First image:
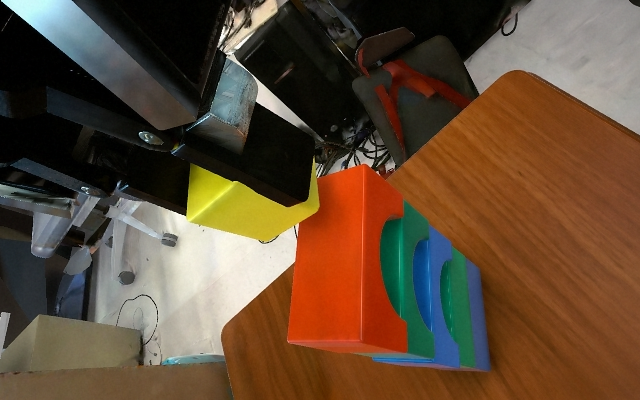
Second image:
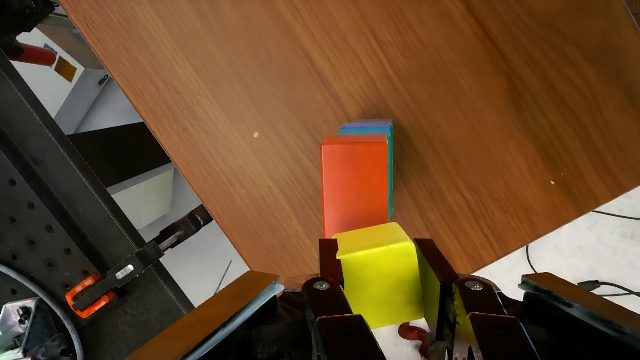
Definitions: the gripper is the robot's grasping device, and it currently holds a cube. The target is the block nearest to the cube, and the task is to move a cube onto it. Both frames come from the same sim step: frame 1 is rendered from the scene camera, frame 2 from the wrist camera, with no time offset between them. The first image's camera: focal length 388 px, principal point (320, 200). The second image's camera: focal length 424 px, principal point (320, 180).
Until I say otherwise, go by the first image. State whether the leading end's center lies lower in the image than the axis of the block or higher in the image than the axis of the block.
Higher
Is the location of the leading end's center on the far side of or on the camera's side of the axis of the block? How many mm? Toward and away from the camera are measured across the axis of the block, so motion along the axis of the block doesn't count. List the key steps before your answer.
The first image: leading end at (289, 190), block at (326, 249)
The second image: leading end at (369, 260), block at (354, 209)
Let g be the gap along the axis, d the offset away from the first image's camera, and s the offset downward in the first image
s ≈ -11.3 mm
In the first image it looks 20.3 mm out along the axis: 0.66 g + 0.75 d + 0.05 s = 20.3
In the second image it looks 10.1 mm across the axis (right is positive): 0.93 d + 0.36 s = 10.1
Solving: g = 14.3 mm, d = 15.2 mm
Final answer: Far side, 15.2 mm
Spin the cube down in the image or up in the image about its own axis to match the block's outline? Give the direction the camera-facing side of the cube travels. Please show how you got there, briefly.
Across its leading end, its midline runs from (286, 155) to (291, 229)
Matched to the block, that would run from (290, 153) to (287, 231)
So it's rolled about 9° up in the image
Final answer: Down
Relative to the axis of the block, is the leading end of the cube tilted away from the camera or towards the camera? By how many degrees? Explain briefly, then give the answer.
If it were straight, the cube would be seen about 50° from end-on
It's seen about 56° from end-on
Its tail end leans 56 - 50 = 6° away from the camera, so its leading end points towards the camera
Final answer: Towards, 6°
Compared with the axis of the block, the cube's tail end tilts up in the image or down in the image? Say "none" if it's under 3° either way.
Down
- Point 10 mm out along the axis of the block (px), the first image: (308, 240)
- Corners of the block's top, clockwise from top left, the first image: (301, 181), (365, 161), (362, 343), (285, 343)
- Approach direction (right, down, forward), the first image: [0.60, 0.38, 0.70]
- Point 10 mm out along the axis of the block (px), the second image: (353, 216)
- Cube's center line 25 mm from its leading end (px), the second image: (379, 283)
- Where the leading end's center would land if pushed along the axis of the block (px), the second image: (370, 247)
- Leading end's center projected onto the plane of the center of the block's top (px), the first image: (314, 206)
